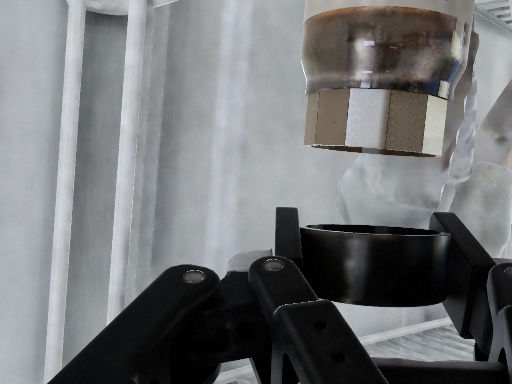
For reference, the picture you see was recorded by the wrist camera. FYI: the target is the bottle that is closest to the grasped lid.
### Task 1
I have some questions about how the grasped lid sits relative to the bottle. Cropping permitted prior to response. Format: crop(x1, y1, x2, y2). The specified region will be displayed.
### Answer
crop(272, 90, 512, 330)
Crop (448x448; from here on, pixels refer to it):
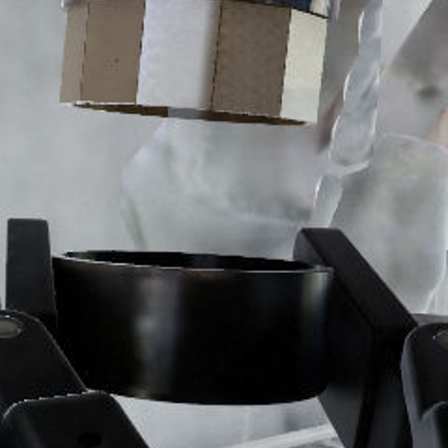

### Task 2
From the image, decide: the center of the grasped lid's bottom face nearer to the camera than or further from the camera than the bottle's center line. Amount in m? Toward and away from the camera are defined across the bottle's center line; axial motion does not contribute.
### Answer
Hard to tell from this view: somewhere between 0.008 m nearer and 0.013 m further. I'd look again from closer, or from another side.

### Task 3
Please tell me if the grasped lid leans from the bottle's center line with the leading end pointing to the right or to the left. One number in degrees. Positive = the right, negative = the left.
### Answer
-3

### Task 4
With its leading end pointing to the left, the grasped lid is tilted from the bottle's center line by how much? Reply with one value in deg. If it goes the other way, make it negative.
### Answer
3

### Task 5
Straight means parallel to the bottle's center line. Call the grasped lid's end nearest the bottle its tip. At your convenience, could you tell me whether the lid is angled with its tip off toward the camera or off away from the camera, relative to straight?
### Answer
Away

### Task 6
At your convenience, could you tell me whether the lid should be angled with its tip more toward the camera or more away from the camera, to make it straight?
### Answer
Toward
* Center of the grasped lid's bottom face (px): (187, 259)
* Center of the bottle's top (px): (186, 115)
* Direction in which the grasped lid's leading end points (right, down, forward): [0.04, -1.00, 0.00]
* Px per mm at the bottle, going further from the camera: 0.4
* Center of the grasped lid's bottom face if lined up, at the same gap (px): (171, 261)
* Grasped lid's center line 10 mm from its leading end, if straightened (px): (180, 321)
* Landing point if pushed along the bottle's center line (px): (200, 118)
